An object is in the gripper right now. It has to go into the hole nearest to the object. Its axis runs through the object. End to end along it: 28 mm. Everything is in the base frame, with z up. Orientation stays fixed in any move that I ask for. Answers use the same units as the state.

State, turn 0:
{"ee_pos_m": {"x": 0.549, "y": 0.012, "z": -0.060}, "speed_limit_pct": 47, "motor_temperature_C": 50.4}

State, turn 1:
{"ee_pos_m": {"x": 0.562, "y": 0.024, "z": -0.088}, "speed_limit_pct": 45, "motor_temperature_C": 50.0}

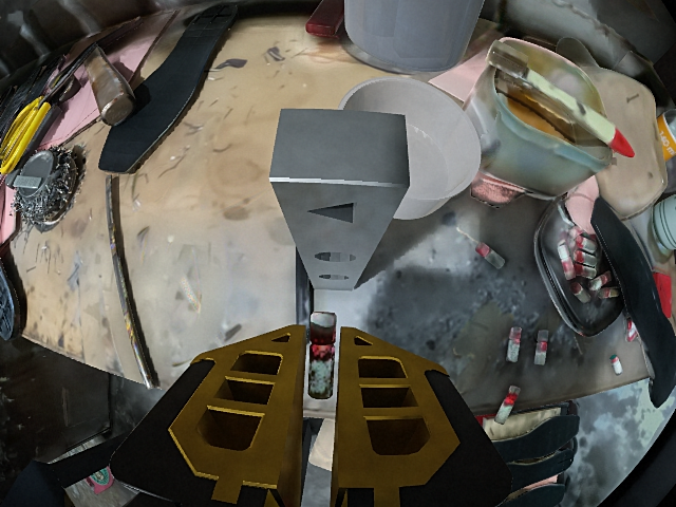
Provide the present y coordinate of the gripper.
0.024

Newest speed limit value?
45%

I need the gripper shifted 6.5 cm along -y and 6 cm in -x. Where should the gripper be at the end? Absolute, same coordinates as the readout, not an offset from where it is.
{"x": 0.502, "y": -0.041, "z": -0.088}
